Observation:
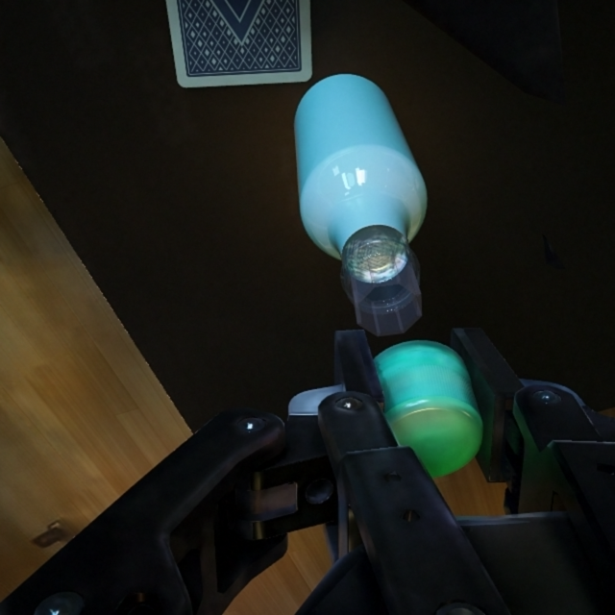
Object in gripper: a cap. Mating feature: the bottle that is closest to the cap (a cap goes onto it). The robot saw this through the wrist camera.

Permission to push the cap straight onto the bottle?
No. Shift the cap 1.9 mm left and 5.2 mm to the far side. Then guide it straight on.
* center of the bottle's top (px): (388, 309)
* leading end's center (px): (414, 381)
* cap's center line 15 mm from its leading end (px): (424, 425)
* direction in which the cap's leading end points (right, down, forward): [-0.03, -0.57, 0.82]
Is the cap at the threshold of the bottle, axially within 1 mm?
no
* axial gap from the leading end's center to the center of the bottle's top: 38.3 mm
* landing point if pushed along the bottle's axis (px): (391, 293)
